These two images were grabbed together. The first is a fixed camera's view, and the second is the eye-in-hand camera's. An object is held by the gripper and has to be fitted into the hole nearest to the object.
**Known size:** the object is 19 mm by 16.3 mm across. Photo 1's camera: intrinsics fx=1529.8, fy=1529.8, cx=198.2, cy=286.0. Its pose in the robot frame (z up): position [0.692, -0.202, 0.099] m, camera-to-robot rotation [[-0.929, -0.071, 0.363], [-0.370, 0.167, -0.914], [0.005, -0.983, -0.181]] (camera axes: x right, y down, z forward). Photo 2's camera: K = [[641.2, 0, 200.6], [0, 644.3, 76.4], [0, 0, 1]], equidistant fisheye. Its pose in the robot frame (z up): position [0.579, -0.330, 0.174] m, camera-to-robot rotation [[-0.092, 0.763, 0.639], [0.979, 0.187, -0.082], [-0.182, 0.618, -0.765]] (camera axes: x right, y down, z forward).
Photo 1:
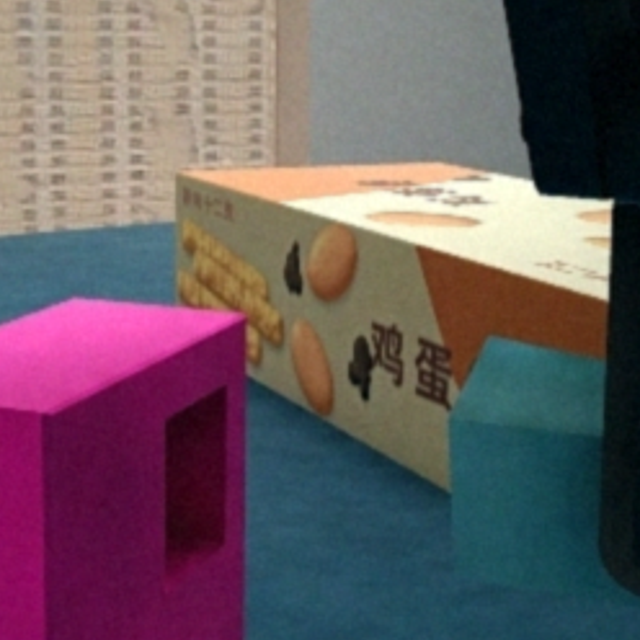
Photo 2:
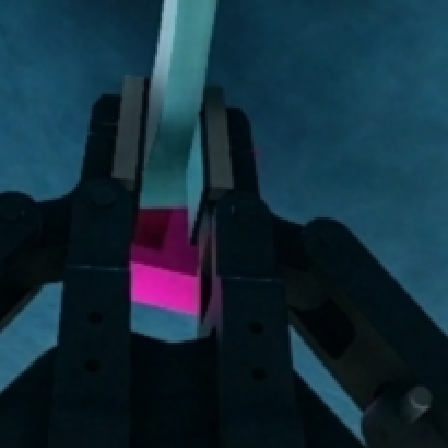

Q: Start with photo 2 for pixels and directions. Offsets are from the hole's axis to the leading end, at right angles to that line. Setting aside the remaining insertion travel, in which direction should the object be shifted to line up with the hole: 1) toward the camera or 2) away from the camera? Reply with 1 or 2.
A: 2
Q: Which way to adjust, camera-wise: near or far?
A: Far.
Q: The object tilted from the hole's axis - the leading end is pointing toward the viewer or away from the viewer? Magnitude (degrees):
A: toward, 0.8°
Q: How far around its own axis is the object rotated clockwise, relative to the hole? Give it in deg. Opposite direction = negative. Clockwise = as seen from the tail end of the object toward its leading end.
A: -17.7
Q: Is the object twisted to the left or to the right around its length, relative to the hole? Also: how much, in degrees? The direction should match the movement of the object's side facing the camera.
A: right, 17.7°
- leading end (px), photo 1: [472, 454]
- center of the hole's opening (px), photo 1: [196, 485]
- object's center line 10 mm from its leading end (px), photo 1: [571, 468]
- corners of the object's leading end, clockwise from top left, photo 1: [489, 335], [493, 486], [454, 577], [447, 418]
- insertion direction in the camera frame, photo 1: [-0.92, -0.08, 0.39]
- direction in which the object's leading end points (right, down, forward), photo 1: [-0.91, -0.09, 0.40]
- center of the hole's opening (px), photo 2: [143, 221]
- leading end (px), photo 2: [155, 182]
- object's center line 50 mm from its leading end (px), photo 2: [174, 44]
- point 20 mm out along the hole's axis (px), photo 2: [146, 184]
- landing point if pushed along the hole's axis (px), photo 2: [148, 245]
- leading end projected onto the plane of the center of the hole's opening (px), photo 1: [182, 419]
